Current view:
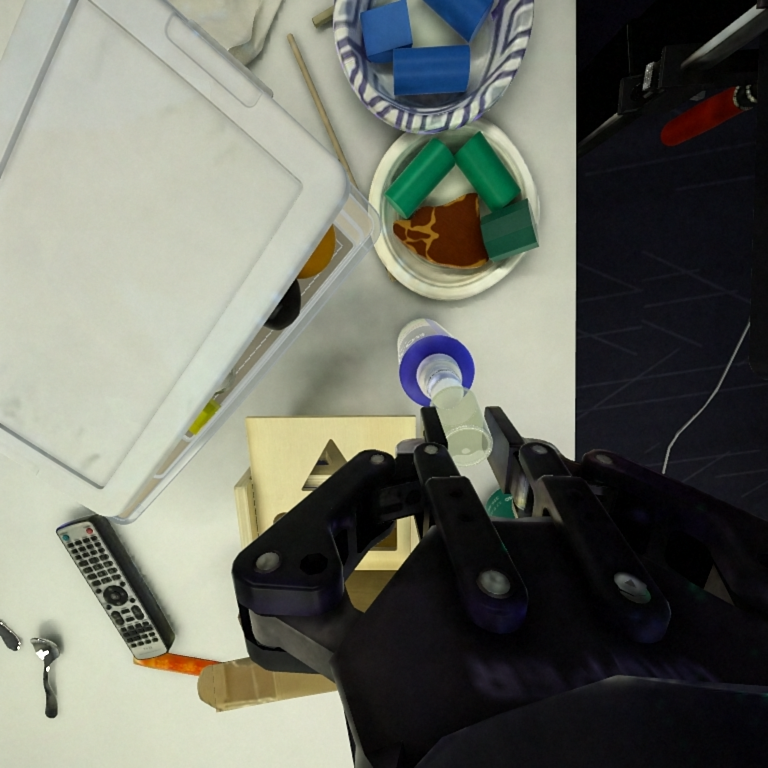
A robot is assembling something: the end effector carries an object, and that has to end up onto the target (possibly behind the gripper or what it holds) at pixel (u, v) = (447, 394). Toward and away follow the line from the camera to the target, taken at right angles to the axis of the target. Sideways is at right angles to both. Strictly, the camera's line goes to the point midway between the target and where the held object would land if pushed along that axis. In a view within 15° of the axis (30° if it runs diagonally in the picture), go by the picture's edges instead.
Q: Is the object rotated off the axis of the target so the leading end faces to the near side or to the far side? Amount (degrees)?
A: near side, 12 degrees
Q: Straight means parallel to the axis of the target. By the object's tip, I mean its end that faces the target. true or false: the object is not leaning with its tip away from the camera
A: true
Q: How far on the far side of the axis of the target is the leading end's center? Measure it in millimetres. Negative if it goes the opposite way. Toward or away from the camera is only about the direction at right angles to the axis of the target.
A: 2.2
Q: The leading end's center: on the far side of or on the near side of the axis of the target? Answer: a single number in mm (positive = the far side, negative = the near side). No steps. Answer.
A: 2.2
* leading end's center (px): [453, 406]
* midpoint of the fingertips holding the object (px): [459, 424]
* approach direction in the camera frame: [0.02, -0.26, 0.96]
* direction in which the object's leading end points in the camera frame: [0.00, -0.48, 0.88]
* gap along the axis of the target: 15.4 mm
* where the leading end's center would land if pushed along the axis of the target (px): [449, 397]
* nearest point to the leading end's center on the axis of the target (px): [452, 403]
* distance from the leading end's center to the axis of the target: 2.2 mm
